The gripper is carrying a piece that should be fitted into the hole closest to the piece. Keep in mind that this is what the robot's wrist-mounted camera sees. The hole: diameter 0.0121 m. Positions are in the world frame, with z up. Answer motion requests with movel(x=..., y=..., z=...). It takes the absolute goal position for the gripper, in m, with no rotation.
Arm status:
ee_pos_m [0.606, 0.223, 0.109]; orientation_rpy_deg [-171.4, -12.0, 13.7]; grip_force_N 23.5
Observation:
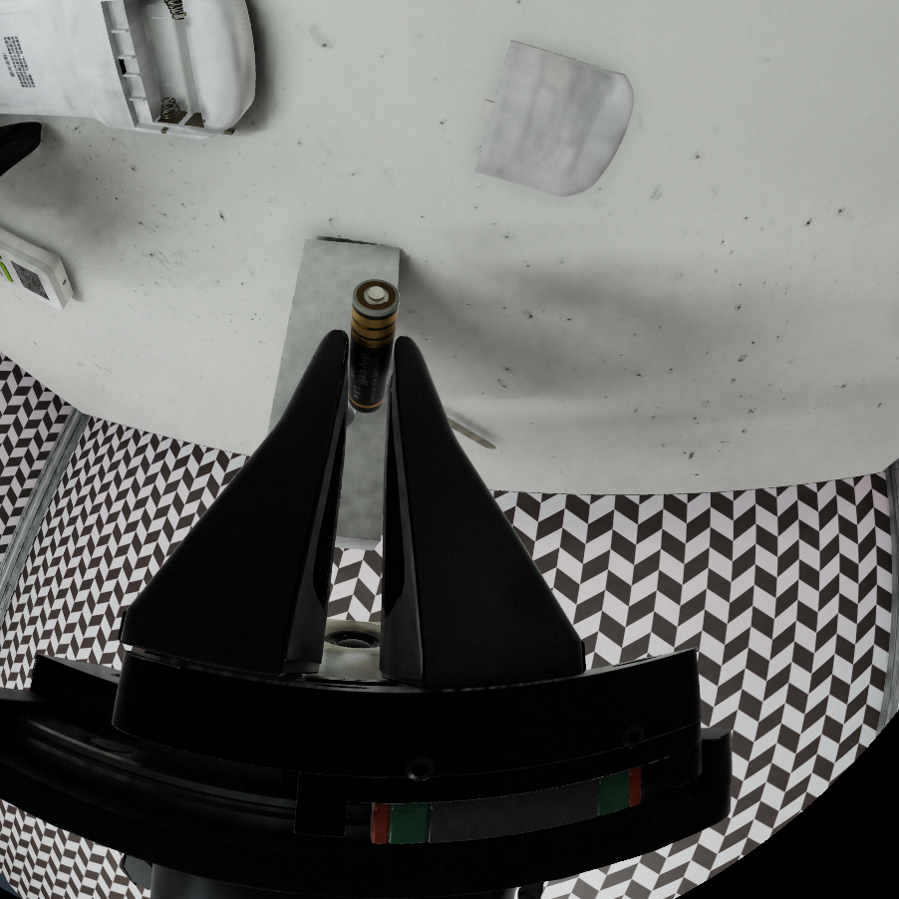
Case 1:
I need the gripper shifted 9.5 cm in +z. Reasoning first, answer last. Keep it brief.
Now at [0.606, 0.223, 0.109]
Move by [0.000, 0.000, 0.095]
x: 0.606 + 0.000 = 0.606
y: 0.223 + 0.000 = 0.223
z: 0.109 + 0.095 = 0.204
Final answer: movel(x=0.606, y=0.223, z=0.204)
